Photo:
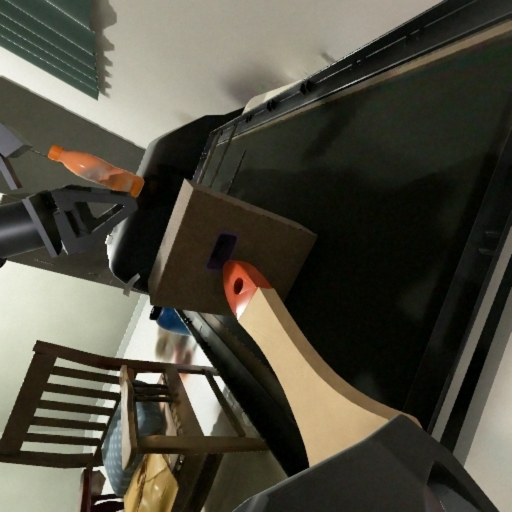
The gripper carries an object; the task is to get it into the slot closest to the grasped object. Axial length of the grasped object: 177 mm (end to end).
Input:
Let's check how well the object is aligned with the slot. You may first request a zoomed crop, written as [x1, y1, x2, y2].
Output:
[140, 190, 330, 380]
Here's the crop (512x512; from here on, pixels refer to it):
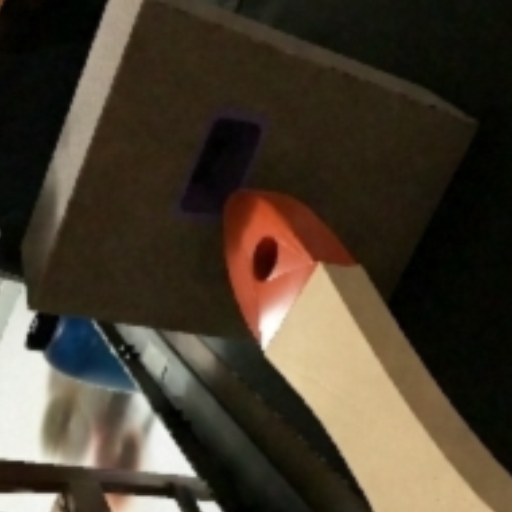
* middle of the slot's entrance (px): [221, 168]
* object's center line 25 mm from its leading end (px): [289, 273]
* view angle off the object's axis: 41°
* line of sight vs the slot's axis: 30°
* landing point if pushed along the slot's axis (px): [226, 176]
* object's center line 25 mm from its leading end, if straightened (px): [282, 258]
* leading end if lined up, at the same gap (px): [236, 190]

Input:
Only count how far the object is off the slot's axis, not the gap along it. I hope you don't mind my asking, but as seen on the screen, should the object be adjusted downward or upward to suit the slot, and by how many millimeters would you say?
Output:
Upward, 2.3 mm

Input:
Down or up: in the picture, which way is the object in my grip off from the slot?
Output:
down

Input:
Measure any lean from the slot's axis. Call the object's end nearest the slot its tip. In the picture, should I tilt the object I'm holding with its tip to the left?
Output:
No

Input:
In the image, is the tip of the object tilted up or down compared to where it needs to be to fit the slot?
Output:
up

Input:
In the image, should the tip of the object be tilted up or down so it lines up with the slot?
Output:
down

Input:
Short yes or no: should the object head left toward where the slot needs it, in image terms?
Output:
Yes

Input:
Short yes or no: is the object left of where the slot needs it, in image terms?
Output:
No
